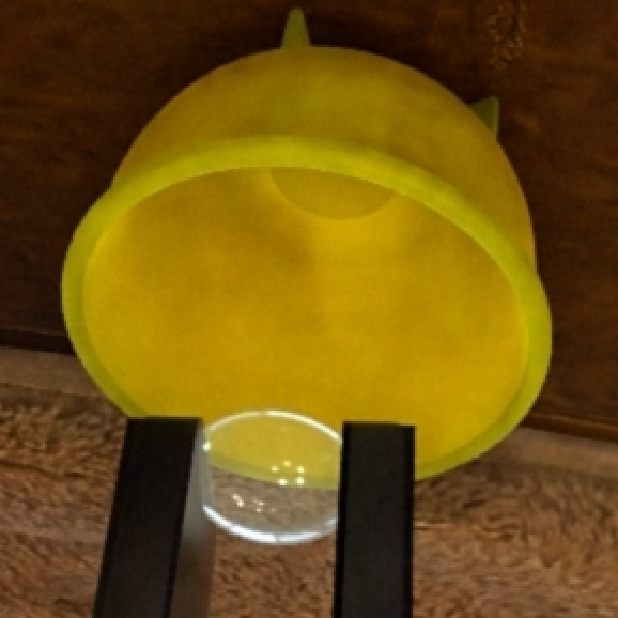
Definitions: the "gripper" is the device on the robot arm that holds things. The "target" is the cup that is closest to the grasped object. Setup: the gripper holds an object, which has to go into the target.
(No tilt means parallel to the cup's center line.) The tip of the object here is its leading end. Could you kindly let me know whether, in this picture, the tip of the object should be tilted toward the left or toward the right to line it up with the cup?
The tip should be tilted toward the right.

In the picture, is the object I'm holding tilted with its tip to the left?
Yes
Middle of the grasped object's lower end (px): [276, 458]
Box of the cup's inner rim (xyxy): [81, 168, 527, 479]

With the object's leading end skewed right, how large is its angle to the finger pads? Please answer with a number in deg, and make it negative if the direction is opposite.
0

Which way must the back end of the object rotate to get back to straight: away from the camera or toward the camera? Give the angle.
Away from the camera, 3°

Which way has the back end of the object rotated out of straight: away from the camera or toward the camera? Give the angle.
Toward the camera, 3°
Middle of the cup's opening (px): [301, 344]
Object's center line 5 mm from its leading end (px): [272, 493]
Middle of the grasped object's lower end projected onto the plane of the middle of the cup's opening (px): [303, 316]

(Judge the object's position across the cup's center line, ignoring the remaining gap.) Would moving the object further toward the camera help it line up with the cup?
No

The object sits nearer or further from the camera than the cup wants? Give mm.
Nearer, 5 mm.
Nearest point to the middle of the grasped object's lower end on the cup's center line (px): [274, 484]
